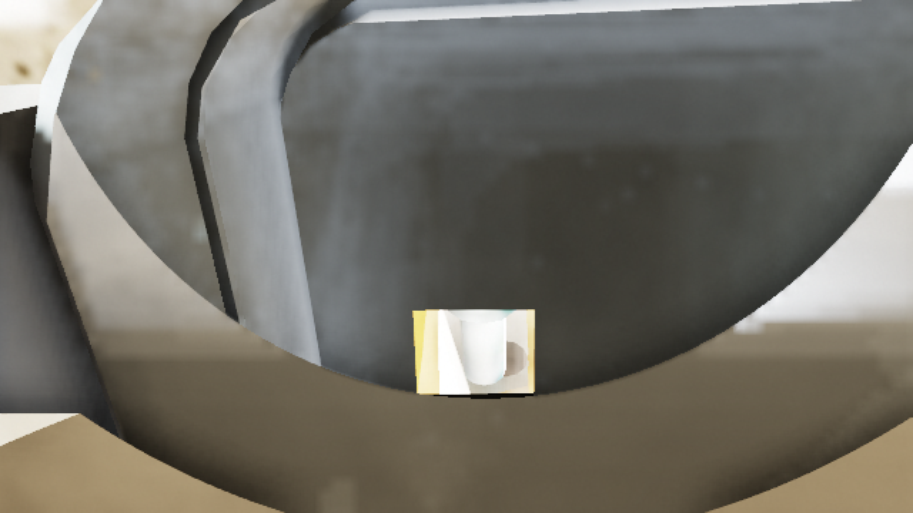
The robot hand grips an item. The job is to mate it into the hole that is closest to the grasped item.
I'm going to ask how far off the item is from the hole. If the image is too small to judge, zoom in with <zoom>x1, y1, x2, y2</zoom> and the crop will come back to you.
<zoom>400, 280, 550, 430</zoom>
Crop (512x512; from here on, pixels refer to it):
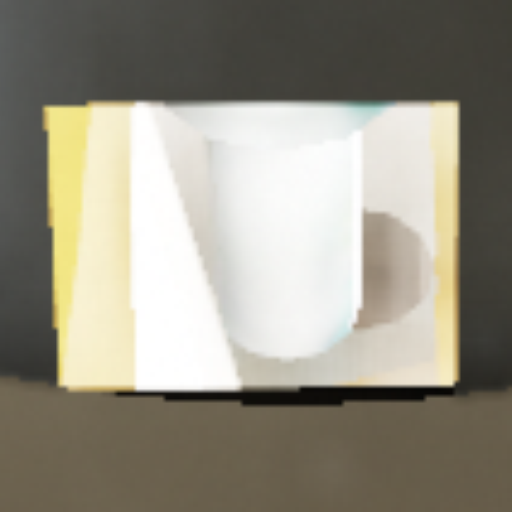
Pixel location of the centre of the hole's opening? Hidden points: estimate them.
(353, 267)
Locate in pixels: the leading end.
(287, 303)
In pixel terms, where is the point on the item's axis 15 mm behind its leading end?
(282, 158)
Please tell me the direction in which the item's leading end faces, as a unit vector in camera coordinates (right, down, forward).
[0.05, 0.81, 0.59]
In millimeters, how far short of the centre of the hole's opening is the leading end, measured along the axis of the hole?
2 mm
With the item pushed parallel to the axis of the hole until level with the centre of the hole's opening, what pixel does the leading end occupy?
(288, 321)
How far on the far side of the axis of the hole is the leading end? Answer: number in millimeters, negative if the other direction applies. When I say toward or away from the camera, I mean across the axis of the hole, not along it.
-5
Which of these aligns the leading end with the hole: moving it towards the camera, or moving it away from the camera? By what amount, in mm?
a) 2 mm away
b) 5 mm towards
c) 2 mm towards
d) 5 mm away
d
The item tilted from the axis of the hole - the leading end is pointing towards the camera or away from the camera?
towards
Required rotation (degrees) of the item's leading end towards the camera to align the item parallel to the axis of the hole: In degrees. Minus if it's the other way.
-2
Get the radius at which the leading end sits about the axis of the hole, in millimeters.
7 mm
